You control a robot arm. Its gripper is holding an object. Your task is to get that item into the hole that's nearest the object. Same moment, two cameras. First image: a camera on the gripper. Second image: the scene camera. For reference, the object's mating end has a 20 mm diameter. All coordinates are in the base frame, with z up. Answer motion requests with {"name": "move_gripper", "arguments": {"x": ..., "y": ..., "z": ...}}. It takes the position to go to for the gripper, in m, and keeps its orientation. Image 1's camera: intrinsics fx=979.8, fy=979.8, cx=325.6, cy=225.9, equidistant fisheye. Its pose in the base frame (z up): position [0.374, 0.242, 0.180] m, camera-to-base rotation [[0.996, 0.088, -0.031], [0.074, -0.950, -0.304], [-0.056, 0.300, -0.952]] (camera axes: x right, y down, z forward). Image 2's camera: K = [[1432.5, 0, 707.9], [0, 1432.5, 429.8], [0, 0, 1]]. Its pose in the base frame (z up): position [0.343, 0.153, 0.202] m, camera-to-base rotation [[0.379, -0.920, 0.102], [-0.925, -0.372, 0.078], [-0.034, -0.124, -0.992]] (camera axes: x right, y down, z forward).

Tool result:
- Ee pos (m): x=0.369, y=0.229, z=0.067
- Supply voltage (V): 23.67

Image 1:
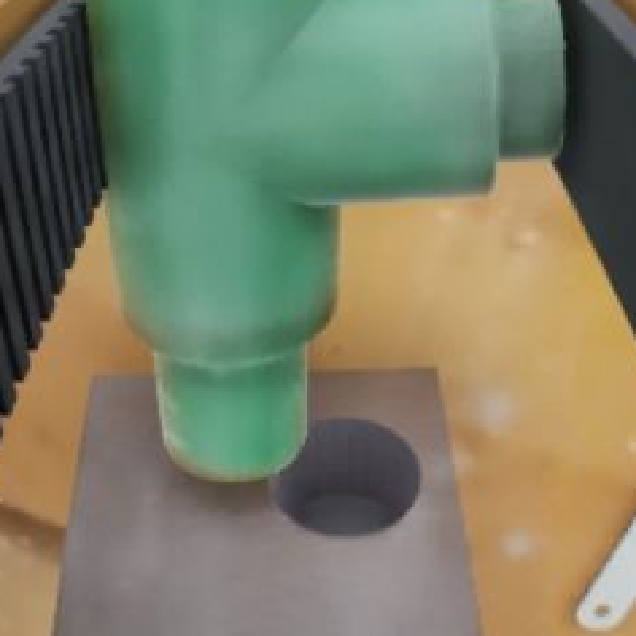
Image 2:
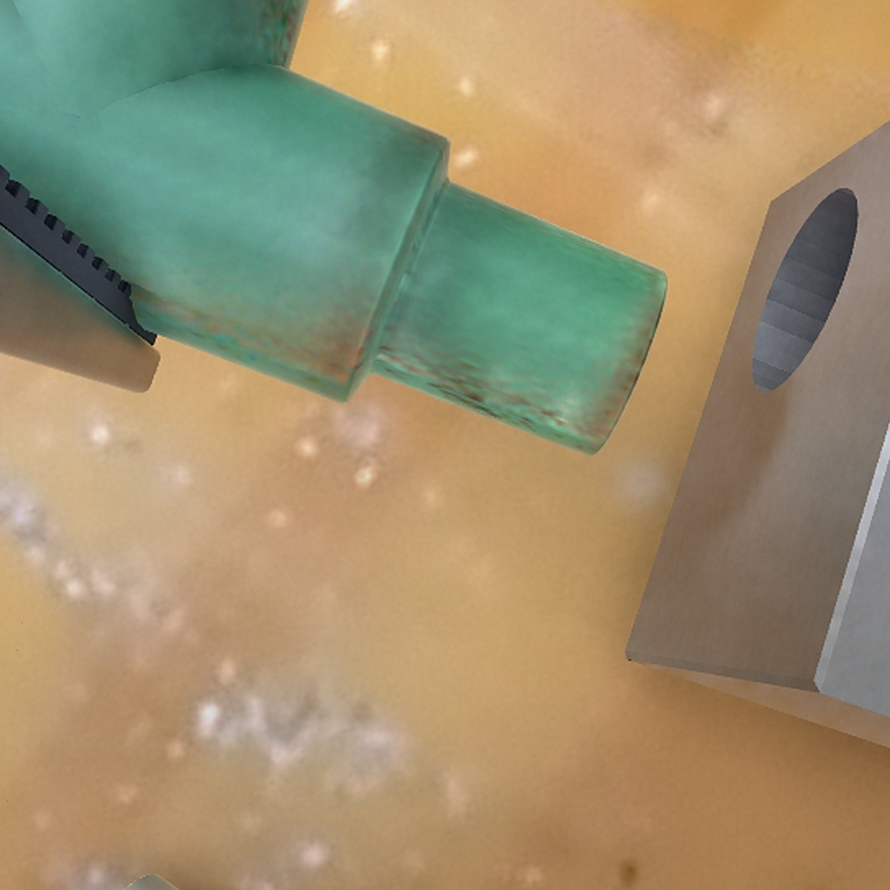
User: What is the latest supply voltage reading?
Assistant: 23.67 V
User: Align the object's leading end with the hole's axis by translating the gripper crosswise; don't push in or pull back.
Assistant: {"name": "move_gripper", "arguments": {"x": 0.384, "y": 0.232, "z": 0.061}}
